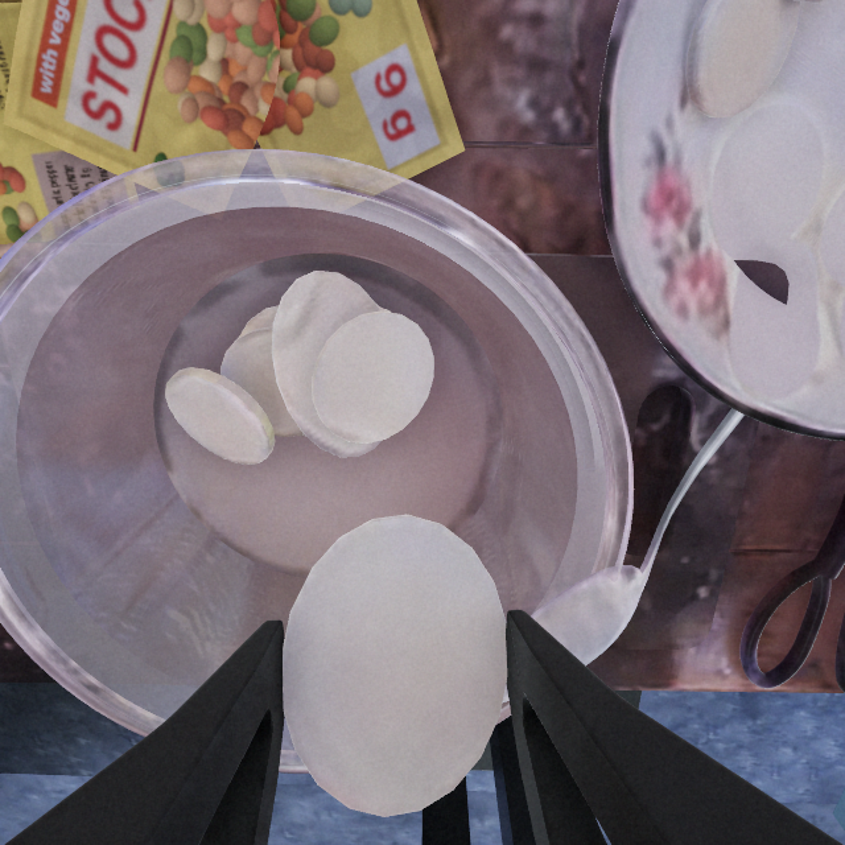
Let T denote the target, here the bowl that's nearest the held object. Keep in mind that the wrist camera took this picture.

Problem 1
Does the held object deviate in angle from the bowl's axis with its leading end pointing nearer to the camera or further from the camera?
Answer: Further

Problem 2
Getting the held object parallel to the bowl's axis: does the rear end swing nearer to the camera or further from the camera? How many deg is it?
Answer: 27 deg further

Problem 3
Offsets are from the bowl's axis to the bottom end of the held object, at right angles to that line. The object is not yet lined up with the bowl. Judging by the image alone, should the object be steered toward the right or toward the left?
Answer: Toward the left

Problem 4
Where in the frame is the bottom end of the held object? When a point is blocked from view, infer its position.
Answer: (395,655)

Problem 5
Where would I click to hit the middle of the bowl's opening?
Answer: (290,527)

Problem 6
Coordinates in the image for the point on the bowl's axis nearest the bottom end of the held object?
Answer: (241,641)

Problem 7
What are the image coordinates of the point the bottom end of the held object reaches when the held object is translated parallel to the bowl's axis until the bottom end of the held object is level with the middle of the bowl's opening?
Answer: (403,538)
